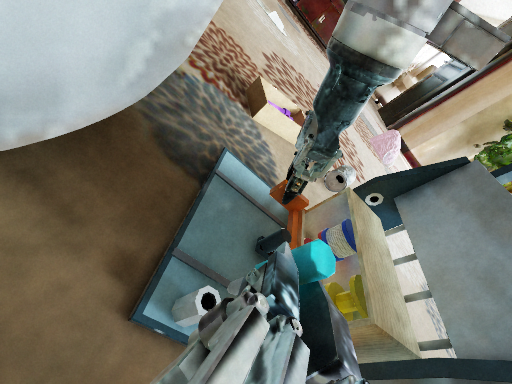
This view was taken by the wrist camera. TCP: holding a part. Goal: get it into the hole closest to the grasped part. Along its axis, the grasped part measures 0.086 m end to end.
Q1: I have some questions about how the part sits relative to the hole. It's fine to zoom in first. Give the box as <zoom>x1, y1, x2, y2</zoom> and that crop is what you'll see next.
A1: <zoom>160, 240, 260, 340</zoom>
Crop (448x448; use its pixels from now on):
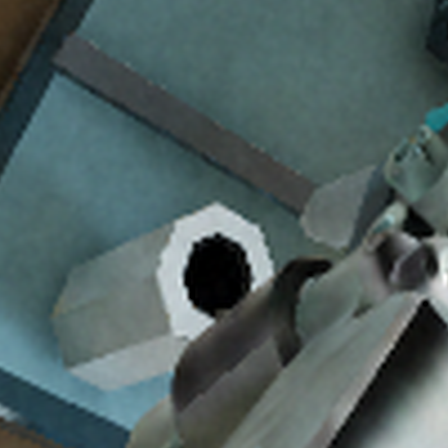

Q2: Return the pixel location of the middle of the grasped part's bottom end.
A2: (315, 221)

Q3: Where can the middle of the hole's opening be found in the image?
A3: (218, 276)

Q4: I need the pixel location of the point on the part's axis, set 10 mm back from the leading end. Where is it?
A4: (348, 209)

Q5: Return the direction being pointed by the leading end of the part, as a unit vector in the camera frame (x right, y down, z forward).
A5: [-0.57, 0.45, 0.68]

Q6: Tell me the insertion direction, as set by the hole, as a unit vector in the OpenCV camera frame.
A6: [-0.67, 0.48, 0.56]

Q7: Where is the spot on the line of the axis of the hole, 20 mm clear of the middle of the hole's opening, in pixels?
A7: (289, 248)

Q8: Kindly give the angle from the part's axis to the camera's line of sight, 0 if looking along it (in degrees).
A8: 31°

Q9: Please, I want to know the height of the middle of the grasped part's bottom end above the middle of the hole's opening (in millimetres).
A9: 24 mm

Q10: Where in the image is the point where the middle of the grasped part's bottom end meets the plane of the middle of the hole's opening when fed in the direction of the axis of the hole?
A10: (228, 256)

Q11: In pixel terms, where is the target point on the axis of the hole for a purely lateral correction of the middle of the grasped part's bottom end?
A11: (305, 242)

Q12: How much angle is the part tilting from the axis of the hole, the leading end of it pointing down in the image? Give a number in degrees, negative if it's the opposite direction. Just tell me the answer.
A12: -2

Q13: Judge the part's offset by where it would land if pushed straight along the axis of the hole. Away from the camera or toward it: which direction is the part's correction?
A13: Toward the camera.

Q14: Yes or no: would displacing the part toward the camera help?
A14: Yes

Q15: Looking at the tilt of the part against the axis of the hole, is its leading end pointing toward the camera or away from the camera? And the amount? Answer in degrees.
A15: Away, 9°

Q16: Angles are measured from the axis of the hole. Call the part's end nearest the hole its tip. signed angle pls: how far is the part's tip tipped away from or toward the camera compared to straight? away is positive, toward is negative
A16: +9°

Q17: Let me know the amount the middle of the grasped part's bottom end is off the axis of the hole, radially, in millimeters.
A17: 4 mm
